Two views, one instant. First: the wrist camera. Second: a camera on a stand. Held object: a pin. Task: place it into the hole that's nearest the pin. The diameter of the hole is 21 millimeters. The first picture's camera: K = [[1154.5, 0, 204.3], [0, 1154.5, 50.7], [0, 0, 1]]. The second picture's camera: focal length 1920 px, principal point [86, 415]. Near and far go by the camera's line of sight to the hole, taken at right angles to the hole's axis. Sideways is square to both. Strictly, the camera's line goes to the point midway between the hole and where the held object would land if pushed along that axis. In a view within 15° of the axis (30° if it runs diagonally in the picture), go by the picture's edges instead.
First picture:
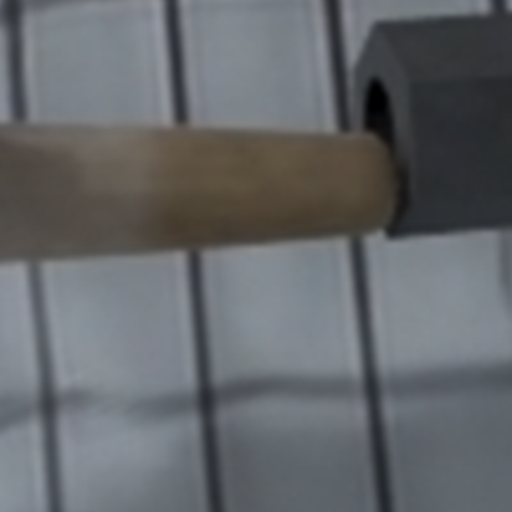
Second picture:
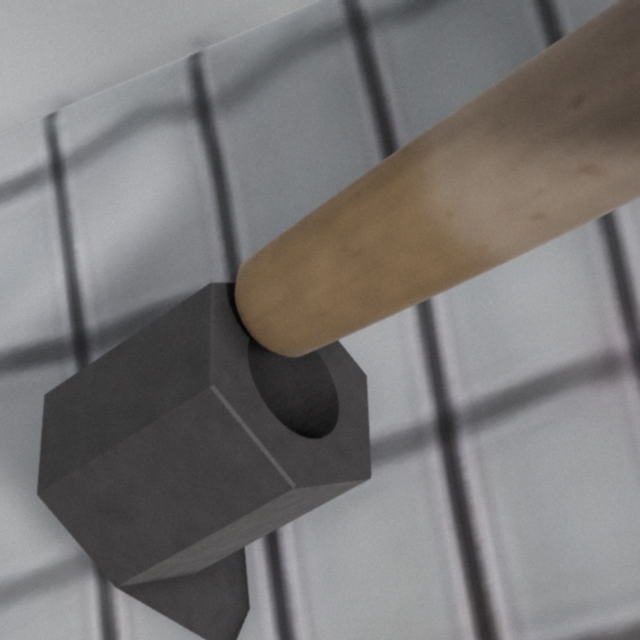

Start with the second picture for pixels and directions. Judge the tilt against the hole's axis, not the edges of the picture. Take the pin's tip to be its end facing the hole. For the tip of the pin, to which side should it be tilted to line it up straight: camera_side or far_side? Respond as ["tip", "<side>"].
["tip", "camera_side"]

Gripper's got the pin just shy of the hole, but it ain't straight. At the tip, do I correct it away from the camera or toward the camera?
Toward

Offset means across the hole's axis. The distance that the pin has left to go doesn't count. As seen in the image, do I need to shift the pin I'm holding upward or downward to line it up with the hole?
downward

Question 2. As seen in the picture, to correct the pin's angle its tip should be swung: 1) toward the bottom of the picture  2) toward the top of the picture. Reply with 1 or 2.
1

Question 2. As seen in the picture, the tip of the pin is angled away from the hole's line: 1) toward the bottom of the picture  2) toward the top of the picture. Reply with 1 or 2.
2
